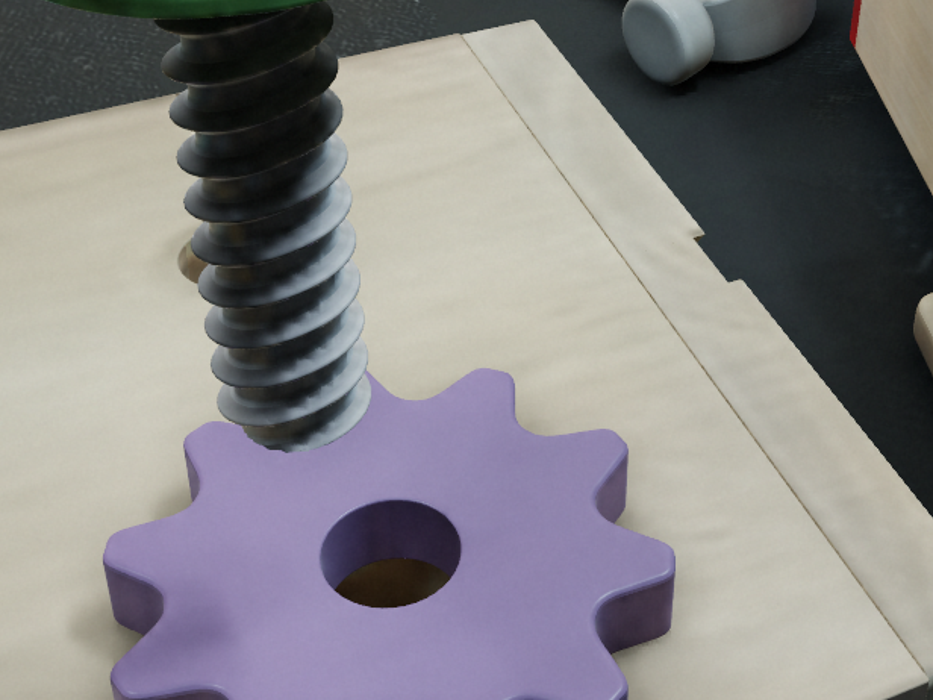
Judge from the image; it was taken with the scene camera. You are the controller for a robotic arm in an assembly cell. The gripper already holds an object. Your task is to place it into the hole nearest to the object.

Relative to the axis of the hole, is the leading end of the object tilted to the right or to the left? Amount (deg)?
Right, 1.5°

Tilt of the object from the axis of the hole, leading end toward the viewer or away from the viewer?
Toward

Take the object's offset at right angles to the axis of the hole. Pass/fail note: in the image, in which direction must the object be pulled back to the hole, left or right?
Right

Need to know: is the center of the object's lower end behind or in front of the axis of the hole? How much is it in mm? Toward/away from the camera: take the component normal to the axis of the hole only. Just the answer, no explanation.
In front, 5 mm

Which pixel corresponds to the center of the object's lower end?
x=305, y=407

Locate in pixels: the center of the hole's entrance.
x=390, y=551

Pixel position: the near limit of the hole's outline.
x=396, y=606

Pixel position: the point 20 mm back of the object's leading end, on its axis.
x=280, y=213

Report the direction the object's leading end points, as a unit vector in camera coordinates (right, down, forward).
[-0.01, 0.85, 0.53]

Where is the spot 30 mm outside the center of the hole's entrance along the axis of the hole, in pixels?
x=375, y=311

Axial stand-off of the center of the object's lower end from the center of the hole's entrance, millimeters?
24 mm

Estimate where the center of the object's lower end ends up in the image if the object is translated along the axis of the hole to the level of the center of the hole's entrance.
x=324, y=599
